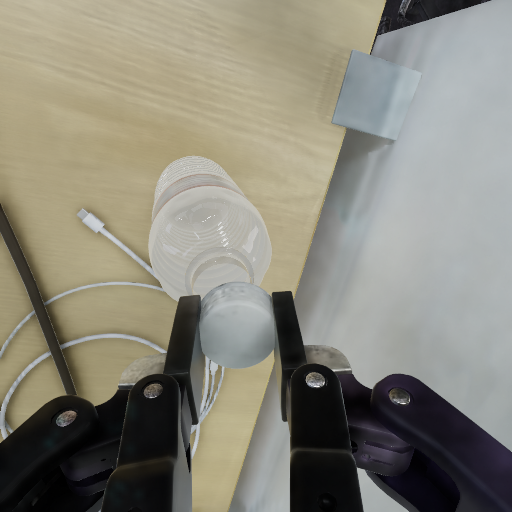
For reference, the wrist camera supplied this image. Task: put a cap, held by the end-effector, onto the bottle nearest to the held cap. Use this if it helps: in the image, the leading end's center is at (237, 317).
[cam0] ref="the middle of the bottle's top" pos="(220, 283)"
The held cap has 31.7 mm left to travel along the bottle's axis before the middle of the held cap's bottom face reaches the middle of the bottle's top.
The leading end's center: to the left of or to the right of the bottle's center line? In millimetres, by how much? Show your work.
Leading end at (237, 317), bottle at (220, 283)
Gap along the axis ≈ 31.7 mm
Pushed straight on, it lands at (225, 279)
Its miss has a component of 5.3 px to the right
Scale that way ≈ 2.33 px/mm
Offset = 5.3 / 2.33 = 2.3 mm
So: 2.3 mm right

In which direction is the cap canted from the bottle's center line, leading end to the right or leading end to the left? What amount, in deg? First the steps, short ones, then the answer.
Leading end at (237, 317)
10 mm back along its center line: (237, 333)
If it were straight, that would be at (242, 333)
The difference has a component of 4.8 px to the left
At about 3.04 px/mm, that's 4.8 / 3.04 = 1.6 mm
Its rear end leans asin(1.6 / 10) = 9° that way, so its leading end points to the right
So: 9° right

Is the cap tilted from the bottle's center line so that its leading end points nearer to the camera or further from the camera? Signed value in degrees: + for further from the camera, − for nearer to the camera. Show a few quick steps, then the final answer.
If it were straight, the cap would be seen about 33° from end-on
It's seen about 31° from end-on
Its rear end leans 33 - 31 = 2° nearer to the camera, so its leading end points further from the camera
So: 2
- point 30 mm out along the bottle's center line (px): (231, 319)
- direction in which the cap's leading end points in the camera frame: [-0.05, -0.38, 0.92]
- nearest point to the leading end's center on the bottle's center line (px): (232, 322)
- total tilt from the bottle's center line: 9°
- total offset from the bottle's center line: 2.6 mm
